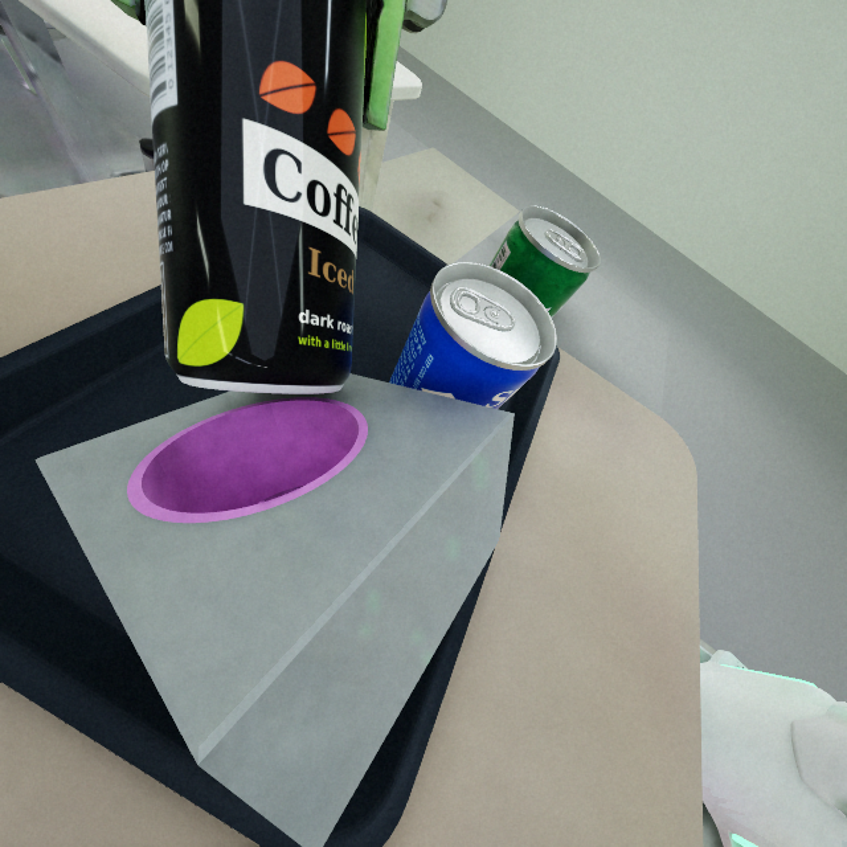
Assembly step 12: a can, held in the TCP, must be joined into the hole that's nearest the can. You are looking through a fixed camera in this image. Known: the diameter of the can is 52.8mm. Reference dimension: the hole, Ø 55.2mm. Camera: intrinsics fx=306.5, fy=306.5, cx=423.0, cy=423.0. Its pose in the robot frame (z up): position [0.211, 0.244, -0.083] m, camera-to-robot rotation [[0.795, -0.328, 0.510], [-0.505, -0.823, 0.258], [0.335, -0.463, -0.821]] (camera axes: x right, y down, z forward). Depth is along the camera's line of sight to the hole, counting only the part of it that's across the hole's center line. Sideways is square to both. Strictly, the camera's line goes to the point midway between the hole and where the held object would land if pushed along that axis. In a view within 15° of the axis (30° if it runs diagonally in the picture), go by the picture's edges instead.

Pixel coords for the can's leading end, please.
x=269, y=386
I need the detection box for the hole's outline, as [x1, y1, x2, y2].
[141, 400, 358, 512]
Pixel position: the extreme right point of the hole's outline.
x=353, y=415
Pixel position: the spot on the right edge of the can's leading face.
x=339, y=389
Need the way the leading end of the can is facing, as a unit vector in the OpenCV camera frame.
[-0.09, 0.98, 0.17]
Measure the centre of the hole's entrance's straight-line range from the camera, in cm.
10.0 cm
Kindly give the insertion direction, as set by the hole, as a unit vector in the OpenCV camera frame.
[0.04, 0.87, 0.49]
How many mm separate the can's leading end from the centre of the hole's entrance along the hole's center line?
8.6 mm
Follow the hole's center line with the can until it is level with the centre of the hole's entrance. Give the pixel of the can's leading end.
x=276, y=409
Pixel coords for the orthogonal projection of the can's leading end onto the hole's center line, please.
x=252, y=415
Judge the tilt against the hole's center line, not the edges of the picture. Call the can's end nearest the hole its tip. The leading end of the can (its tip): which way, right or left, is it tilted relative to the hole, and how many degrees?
Left, 16°
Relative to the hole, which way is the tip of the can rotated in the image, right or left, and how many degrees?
Left, 16 degrees
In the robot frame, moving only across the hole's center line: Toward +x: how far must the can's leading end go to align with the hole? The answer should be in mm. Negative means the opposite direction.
-8.9
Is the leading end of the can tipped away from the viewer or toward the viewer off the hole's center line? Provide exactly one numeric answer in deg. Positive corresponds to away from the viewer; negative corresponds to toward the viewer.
-14
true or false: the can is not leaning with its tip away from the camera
true
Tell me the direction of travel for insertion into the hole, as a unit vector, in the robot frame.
[0.00, -0.61, -0.79]
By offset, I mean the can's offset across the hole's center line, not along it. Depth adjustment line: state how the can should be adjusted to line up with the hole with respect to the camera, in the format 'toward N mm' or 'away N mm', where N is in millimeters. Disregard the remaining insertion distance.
toward 20.4 mm
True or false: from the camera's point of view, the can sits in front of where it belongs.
False
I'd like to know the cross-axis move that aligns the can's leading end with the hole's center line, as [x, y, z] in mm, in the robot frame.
[-8.9, -15.6, 11.9]
